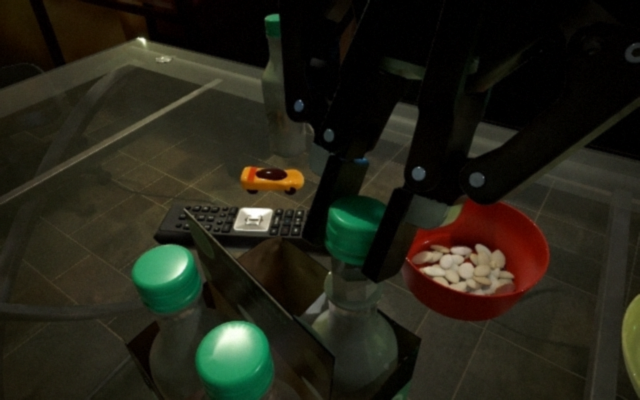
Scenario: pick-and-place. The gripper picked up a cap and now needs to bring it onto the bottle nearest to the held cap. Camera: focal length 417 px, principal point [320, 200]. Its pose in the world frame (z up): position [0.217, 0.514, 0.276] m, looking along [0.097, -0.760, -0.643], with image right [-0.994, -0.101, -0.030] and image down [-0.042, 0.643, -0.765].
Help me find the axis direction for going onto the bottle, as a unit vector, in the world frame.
[0.00, 0.00, -1.00]

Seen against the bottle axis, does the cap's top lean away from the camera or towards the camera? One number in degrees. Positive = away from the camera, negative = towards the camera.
8.9

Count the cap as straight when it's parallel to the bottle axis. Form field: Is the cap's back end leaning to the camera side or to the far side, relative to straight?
The back end leans 8.9° to the far side.

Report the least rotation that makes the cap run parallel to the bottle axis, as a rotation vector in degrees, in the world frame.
[-9, 7, 0]

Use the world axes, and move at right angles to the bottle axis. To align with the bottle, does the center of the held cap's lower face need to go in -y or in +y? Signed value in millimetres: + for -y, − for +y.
0

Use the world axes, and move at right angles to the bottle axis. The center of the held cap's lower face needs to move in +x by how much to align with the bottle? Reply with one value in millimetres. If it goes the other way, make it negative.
0

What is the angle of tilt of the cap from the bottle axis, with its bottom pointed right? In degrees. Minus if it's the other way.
-7.0

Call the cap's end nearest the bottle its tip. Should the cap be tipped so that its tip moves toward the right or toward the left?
Its tip should move toward the right.

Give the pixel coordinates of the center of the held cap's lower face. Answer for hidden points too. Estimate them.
[355, 244]

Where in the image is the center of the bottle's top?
[354, 263]

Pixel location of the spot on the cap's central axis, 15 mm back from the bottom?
[361, 214]

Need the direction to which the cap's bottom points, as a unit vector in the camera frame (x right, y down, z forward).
[-0.11, 0.84, 0.52]

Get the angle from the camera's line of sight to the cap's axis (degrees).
53.1 deg

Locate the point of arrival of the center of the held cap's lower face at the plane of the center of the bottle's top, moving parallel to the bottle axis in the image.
[355, 263]
